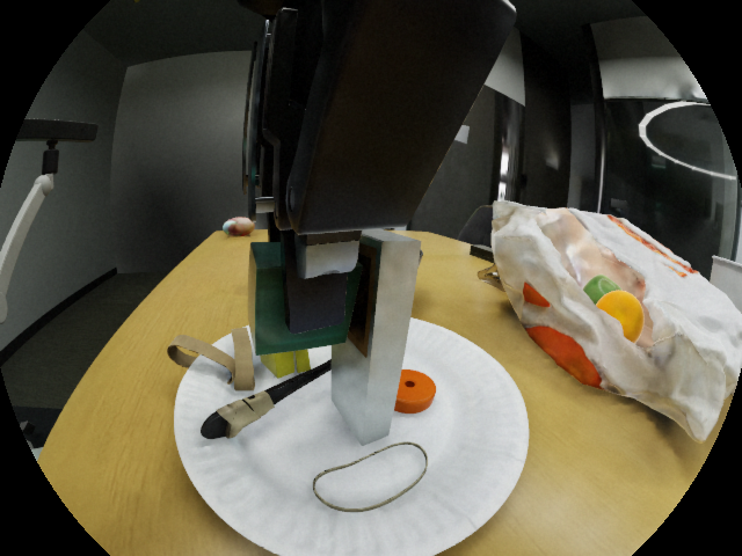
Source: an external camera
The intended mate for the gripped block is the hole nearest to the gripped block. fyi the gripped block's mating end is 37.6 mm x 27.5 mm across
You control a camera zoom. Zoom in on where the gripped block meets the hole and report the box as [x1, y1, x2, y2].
[240, 180, 450, 390]
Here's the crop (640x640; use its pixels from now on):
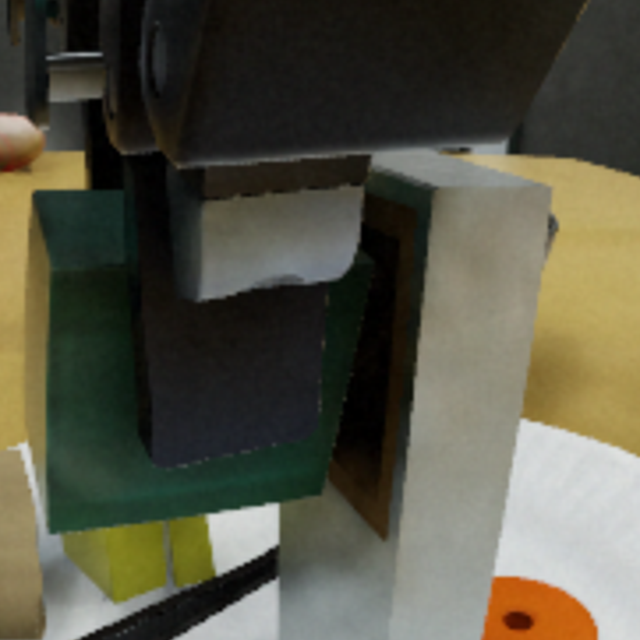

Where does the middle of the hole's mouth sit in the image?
(341, 345)

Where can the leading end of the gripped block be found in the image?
(311, 339)

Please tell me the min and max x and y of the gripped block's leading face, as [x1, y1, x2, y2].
[259, 186, 383, 495]

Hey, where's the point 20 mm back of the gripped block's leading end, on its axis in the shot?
(179, 347)

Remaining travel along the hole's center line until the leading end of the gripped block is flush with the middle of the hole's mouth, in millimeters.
3 mm

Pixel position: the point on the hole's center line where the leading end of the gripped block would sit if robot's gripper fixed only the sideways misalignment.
(321, 347)

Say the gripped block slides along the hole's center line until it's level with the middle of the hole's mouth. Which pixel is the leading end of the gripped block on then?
(330, 336)

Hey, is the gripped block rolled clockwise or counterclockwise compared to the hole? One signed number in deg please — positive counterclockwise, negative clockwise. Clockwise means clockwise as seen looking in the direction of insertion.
-10

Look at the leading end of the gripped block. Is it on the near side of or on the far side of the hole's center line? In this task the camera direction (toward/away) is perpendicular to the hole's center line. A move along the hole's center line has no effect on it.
Far side

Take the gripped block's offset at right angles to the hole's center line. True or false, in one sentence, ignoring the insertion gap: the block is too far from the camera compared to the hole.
True, it is too far from the camera.

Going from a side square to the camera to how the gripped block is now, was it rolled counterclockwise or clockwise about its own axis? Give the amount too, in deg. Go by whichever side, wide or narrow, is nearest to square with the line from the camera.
31° clockwise

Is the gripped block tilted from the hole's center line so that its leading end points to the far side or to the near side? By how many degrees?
3° to the far side

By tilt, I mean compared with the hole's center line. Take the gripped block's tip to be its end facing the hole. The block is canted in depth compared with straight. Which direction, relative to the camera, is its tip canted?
Away from the camera
